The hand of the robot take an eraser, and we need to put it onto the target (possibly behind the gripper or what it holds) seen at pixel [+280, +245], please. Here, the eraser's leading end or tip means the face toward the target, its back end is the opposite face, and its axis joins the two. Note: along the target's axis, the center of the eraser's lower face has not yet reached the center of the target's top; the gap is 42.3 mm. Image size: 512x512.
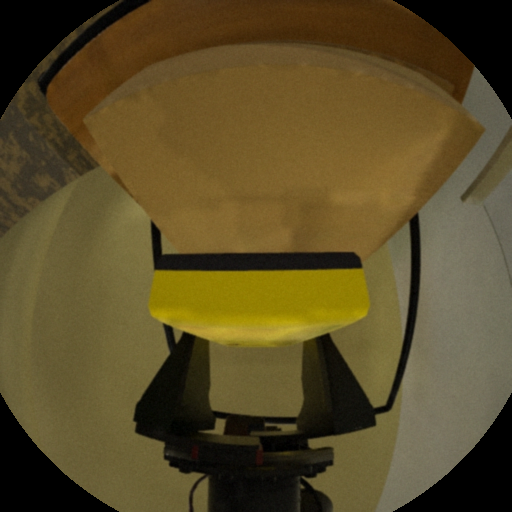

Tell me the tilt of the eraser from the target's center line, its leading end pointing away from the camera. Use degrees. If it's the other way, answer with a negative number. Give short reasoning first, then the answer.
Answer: If it were straight, the eraser would be seen about 81° from end-on
It's seen about 76° from end-on
Its back end leans 81 - 76 = 5° nearer to the camera, so its leading end points further from the camera
Answer: 5
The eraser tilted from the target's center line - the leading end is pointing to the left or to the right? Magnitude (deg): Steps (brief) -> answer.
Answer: Leading end at (259, 305)
20 mm back along its center line: (258, 336)
If it were straight, that would be at (258, 336)
The difference has a component of 0.4 px to the right
At about 1.63 px/mm, that's 0.4 / 1.63 = 0.2 mm
Its back end leans asin(0.2 / 20) = 1° that way, so its leading end points to the left
Answer: Left, 1°
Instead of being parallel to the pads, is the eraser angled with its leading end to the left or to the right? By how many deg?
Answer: Left, 1°
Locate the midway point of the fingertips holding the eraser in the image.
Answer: (257, 312)
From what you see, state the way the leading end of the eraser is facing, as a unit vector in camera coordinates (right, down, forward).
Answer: [0.01, -0.88, 0.48]
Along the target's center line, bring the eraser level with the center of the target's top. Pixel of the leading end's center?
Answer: (259, 244)
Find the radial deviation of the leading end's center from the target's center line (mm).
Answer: 15.3 mm
